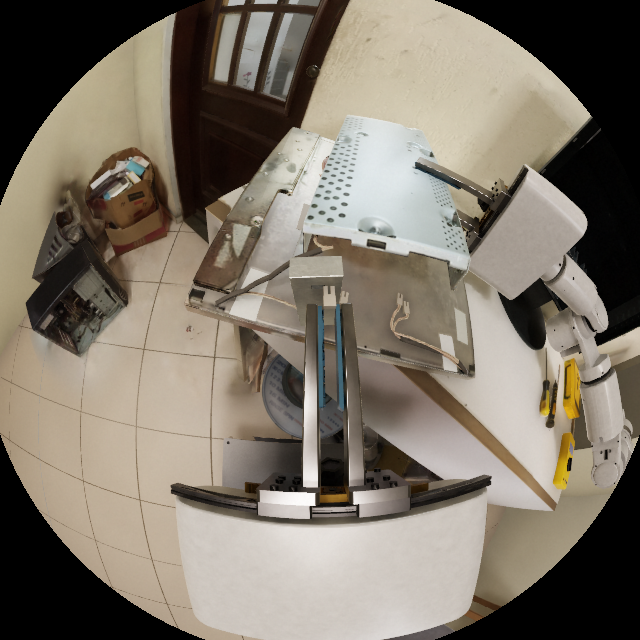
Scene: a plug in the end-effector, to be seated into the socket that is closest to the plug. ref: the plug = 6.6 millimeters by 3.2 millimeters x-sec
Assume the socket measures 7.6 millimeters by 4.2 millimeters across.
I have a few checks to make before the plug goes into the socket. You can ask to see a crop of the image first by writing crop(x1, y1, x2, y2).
crop(270, 240, 370, 340)
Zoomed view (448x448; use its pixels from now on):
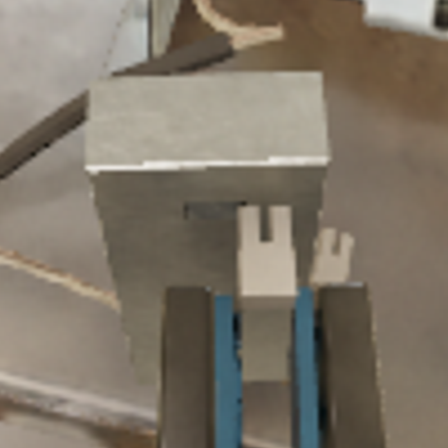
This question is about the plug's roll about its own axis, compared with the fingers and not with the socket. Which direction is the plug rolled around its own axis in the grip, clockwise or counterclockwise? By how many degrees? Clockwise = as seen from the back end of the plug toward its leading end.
Hard to tell from this view: probably between 29 degrees clockwise and 10 degrees counterclockwise. A closer look or another angle would help.
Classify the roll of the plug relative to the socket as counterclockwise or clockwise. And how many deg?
Unclear from this view: probably between 15 degrees clockwise and 24 degrees counterclockwise. I'd look again from closer, or from another side.
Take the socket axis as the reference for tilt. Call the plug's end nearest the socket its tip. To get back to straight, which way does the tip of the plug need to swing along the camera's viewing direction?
Toward the camera
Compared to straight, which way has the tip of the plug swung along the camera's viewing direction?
Away from the camera
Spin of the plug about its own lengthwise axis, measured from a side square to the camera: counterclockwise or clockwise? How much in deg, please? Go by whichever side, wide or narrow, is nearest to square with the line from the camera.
Hard to tell from this view: probably between 9 degrees clockwise and 31 degrees counterclockwise. A closer look or another angle would help.
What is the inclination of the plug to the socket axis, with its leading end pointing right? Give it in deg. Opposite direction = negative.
+1
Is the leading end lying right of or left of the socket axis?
right
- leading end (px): (264, 212)
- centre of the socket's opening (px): (215, 210)
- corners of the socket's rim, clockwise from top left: (184, 203), (246, 201), (246, 217), (185, 220)
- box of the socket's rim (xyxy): [184, 201, 246, 220]
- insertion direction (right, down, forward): [-0.04, -0.93, 0.37]
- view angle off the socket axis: 60 degrees
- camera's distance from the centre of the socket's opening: 13.0 cm
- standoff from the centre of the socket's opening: 0.7 mm
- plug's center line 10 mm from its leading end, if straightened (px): (268, 285)
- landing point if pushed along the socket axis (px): (263, 208)
